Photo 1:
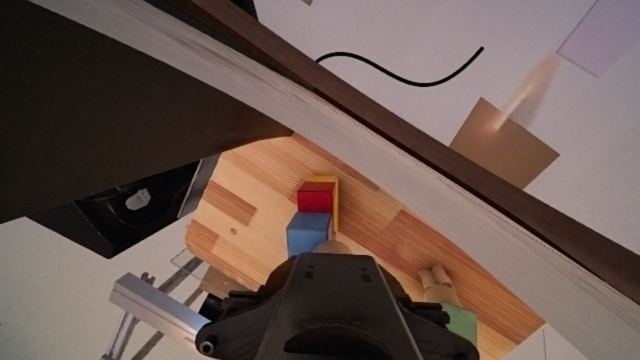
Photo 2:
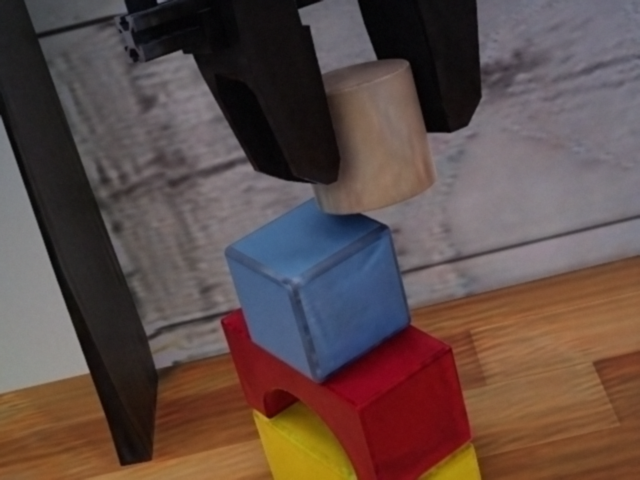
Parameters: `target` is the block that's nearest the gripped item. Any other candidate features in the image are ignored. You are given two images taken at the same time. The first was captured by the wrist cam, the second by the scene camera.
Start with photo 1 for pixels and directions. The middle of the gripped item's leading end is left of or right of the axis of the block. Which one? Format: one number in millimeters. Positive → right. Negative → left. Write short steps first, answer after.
Leading end at (332, 260), block at (307, 247)
Gap along the axis ≈ 4.0 mm
Pushed straight on, it lands at (333, 257)
Its miss has a component of 27.8 px right
Scale that way ≈ 1.42 px/mm
Offset = 27.8 / 1.42 = 19.6 mm
Answer: 19.6
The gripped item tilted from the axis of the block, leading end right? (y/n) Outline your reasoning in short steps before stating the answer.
Leading end at (332, 260)
10 mm back along its center line: (332, 267)
If it were straight, that would be at (331, 269)
The difference has a component of 0.8 px right
At about 1.57 px/mm, that's 0.8 / 1.57 = 0.5 mm
Its tail end leans asin(0.5 / 10) = 3° that way, so its leading end points left
Answer: No
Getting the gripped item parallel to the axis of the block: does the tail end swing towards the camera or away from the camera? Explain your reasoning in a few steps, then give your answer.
Leading end at (332, 260)
10 mm back along its center line: (332, 267)
If it were straight, that would be at (331, 269)
The difference has a component of 2.9 px towards the camera
At about 1.32 px/mm, that's 2.9 / 1.32 = 2.2 mm
Its tail end leans asin(2.2 / 10) = 13° that way, so its leading end points away from the camera
Answer: Away
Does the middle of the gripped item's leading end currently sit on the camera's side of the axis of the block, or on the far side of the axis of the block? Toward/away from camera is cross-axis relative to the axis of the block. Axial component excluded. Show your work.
Photo 1: leading end at (332, 260), block at (307, 247)
Photo 2: leading end at (377, 193), block at (304, 235)
Let g be the gap along the axis, d the offset away from photo 1's camera, and s the offset to the right in photo 1
s ≈ 19.6 mm
In photo 1 it looks 1.7 mm out along the axis: 0.56 g + 0.82 d - 0.09 s = 1.7
In photo 2 it looks 5.1 mm out along the axis: 0.87 g - 0.48 d + 0.12 s = 5.1
Solving: g = 4.0 mm, d = 1.5 mm
Answer: Far side
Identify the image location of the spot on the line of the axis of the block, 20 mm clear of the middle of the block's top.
(300, 264)
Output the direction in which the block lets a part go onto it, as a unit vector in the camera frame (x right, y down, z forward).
[0.16, -0.27, 0.95]
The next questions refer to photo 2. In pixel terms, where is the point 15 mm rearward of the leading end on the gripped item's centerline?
(361, 133)
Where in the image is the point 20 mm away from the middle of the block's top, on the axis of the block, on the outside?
(284, 162)
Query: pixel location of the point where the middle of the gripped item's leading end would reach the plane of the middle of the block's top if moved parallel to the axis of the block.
(380, 207)
